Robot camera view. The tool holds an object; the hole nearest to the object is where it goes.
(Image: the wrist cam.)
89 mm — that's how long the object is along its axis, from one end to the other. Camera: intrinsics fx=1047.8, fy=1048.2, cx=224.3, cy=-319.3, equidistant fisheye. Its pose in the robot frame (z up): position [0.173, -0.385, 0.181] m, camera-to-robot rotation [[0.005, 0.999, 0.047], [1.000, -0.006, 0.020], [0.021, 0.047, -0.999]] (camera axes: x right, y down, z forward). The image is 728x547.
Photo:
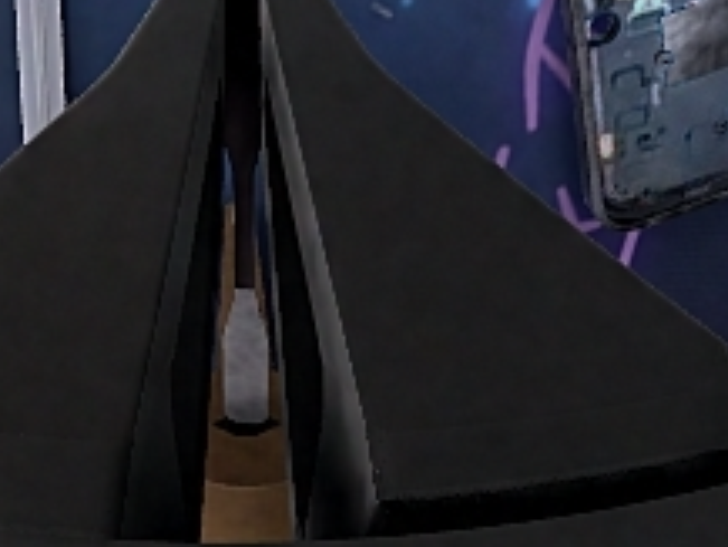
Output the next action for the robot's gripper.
It's lined up and straight, so push it straight in.
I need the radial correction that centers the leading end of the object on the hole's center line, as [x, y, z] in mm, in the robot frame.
[0.0, 0.1, 0.2]
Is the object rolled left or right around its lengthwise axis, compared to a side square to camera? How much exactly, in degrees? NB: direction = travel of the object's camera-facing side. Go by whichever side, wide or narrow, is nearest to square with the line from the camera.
Can't tell exactly from this view: somewhere between 19° left and 9° right. I'd look again from closer, or from another side.
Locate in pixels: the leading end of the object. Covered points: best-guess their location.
(246, 422)
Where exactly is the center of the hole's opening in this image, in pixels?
(246, 423)
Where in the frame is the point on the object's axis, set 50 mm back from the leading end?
(243, 123)
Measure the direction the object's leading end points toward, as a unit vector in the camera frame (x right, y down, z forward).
[0.01, 1.00, 0.06]
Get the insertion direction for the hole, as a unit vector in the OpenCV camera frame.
[0.01, 1.00, 0.05]
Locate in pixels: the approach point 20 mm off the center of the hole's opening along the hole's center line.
(247, 318)
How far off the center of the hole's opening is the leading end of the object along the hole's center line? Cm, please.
0.01 cm
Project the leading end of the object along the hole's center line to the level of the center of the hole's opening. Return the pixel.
(246, 422)
